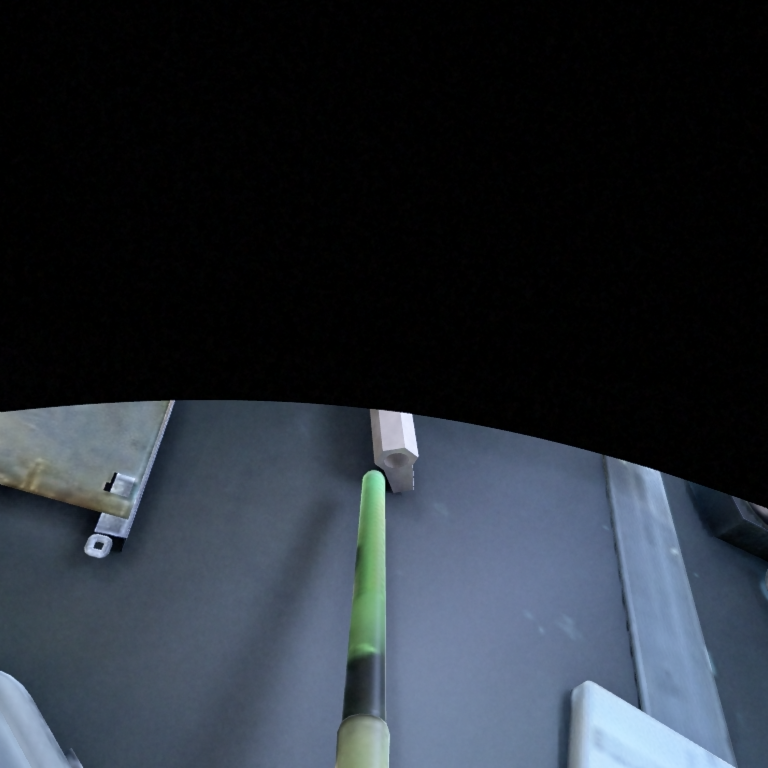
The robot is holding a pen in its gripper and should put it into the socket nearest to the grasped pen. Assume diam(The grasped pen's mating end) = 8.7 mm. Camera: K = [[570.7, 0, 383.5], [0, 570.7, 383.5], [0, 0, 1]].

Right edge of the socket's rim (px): [409, 459]
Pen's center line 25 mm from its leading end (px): [372, 524]
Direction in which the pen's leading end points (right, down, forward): [0.01, -0.47, 0.88]
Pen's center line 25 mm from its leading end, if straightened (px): [379, 538]
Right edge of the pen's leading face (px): [384, 476]
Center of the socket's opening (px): [396, 460]
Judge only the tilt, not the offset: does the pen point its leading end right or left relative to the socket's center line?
Right
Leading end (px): [374, 476]
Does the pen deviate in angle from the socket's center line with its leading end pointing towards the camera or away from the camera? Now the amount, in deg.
18° away
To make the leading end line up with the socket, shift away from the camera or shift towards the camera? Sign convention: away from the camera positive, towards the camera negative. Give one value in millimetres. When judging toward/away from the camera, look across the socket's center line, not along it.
+1.8
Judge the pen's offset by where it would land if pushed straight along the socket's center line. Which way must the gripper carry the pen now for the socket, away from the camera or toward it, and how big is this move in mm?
Away from the camera, 1.8 mm.
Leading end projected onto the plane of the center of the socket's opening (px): [372, 460]
